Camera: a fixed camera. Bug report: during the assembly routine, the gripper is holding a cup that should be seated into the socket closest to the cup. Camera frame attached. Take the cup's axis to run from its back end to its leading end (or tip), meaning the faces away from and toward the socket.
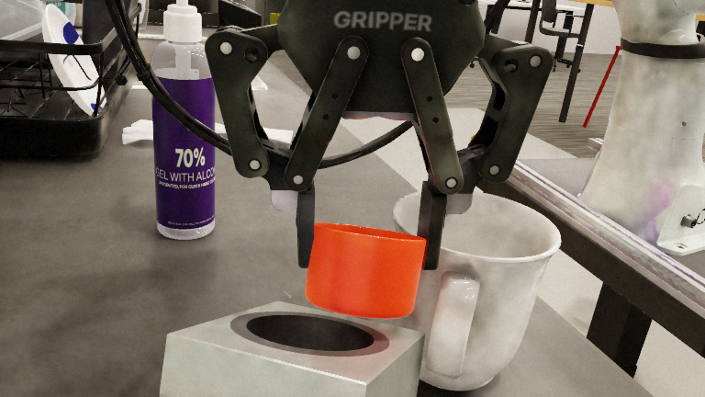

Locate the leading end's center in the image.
(358, 306)
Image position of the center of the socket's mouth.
(310, 331)
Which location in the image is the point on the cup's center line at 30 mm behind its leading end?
(367, 242)
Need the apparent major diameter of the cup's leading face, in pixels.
107 px
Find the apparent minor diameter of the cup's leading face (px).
22 px
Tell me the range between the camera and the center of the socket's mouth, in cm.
26.0 cm
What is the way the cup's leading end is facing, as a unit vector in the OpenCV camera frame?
[-0.14, 0.99, 0.02]
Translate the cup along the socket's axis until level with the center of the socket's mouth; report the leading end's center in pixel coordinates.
(355, 329)
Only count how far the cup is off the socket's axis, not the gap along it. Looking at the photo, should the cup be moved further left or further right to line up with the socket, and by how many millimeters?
Further left, 19.8 mm
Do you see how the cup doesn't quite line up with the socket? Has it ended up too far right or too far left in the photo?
It's ended up too far right.
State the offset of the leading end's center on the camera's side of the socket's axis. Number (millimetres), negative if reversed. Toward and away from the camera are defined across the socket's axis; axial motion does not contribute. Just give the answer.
-14.7
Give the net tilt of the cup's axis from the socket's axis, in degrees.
0.2°
